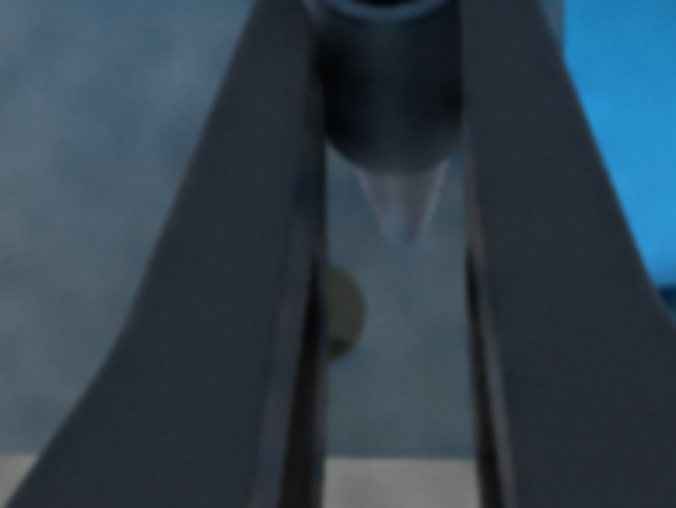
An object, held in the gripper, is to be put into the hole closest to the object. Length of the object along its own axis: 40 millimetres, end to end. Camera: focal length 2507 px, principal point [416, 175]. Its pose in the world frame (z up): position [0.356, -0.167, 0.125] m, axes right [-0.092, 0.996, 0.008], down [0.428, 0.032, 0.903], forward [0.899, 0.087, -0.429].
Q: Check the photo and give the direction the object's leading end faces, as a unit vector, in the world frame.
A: [0.99, 0.11, 0.00]
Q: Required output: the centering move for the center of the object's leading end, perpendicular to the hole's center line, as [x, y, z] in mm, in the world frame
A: [1.0, -8.5, -3.7]
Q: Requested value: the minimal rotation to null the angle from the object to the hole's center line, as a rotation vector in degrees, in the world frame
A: [0, 0, 0]
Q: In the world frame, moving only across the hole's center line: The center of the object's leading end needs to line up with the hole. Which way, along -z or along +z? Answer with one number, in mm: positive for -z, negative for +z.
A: 3.7
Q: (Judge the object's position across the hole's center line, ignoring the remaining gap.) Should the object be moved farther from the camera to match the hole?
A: Yes
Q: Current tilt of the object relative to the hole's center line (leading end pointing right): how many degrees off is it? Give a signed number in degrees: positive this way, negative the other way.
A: 0
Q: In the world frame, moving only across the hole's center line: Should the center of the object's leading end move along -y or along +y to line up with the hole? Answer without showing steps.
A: -y
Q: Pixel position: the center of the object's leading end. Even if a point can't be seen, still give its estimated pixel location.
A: [405, 230]
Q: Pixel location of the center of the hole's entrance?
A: [305, 312]
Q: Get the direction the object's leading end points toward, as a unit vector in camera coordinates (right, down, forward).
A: [0.01, 0.43, 0.90]
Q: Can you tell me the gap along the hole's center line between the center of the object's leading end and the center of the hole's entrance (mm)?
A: 24.2 mm
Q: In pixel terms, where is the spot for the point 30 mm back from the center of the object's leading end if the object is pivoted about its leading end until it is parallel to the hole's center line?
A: [393, 24]
